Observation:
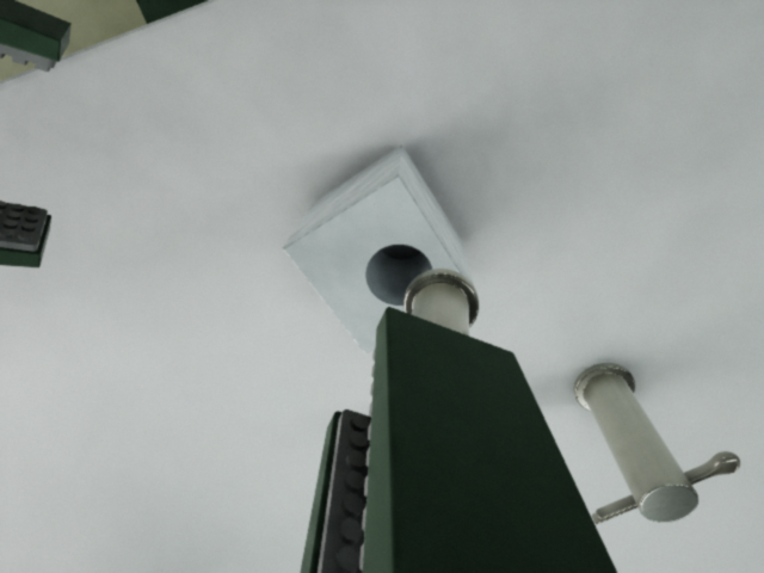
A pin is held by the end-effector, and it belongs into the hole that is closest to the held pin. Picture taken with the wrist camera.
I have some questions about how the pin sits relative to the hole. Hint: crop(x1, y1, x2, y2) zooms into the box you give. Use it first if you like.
crop(330, 150, 560, 380)
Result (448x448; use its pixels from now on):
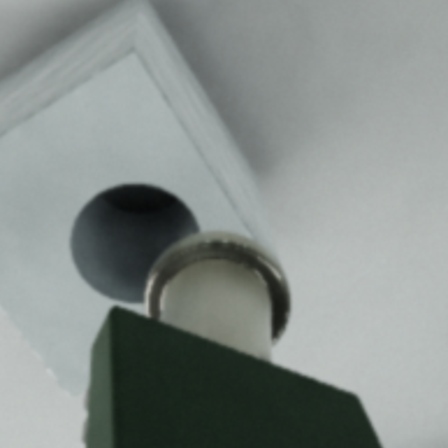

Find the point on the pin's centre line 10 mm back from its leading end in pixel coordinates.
[214, 332]

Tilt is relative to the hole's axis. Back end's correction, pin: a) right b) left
a

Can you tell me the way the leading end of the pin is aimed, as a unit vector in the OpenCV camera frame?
[0.15, -0.42, 0.90]

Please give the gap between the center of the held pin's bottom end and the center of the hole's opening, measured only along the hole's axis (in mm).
31.1

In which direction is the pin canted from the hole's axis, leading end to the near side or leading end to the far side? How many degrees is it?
1 degree to the far side

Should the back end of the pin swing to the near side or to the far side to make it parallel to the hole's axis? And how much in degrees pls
1 degree to the far side

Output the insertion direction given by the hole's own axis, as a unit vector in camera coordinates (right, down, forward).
[0.06, -0.44, 0.89]

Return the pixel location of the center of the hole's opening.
[135, 245]

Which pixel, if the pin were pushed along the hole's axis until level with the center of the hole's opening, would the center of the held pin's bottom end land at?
[207, 202]

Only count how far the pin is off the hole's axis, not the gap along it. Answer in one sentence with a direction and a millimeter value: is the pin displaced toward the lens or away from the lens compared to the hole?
It is displaced 7.3 mm toward the lens.

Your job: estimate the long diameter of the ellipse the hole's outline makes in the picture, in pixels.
132

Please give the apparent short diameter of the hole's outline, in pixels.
119

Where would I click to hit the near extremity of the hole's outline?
[133, 183]

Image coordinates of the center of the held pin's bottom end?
[217, 294]

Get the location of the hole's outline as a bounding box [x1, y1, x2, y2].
[70, 183, 202, 303]

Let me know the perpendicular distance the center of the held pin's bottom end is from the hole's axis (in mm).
13.7
